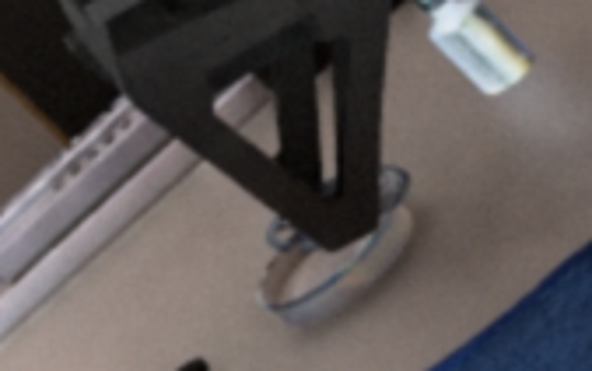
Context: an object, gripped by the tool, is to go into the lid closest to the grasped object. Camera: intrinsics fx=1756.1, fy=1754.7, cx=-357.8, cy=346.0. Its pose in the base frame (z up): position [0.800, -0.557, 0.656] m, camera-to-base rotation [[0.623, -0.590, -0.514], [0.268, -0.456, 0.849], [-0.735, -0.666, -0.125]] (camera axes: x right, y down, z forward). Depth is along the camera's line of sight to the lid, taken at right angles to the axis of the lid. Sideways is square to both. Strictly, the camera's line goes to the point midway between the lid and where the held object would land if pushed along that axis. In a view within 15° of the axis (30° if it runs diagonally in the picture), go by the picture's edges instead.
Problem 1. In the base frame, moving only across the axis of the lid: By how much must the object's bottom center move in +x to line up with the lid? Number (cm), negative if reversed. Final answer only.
-1.52
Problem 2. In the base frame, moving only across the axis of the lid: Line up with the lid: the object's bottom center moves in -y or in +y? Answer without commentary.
+y
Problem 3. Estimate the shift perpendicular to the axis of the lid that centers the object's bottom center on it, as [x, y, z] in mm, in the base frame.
[-15.2, 21.9, 0.0]
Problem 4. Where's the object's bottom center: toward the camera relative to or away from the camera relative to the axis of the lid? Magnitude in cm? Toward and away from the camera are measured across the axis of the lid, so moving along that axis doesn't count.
Unclear from this view: probably between 2.80 cm toward and 1.60 cm toward. A closer look or another angle would help.
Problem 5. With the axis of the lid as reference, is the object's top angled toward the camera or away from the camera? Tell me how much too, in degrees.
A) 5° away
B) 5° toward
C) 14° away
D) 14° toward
B
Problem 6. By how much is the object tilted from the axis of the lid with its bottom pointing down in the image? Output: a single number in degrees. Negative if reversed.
14
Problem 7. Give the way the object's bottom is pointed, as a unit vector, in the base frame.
[-0.26, 0.03, -0.97]
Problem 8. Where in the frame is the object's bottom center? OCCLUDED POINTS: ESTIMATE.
(339, 213)
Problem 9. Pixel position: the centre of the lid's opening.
(322, 247)
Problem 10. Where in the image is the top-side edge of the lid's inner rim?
(383, 193)
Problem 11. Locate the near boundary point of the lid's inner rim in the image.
(341, 268)
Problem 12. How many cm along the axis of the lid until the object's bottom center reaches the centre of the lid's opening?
1.31 cm
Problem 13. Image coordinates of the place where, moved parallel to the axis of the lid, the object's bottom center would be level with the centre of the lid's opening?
(372, 245)
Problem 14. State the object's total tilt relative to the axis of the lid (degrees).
15°
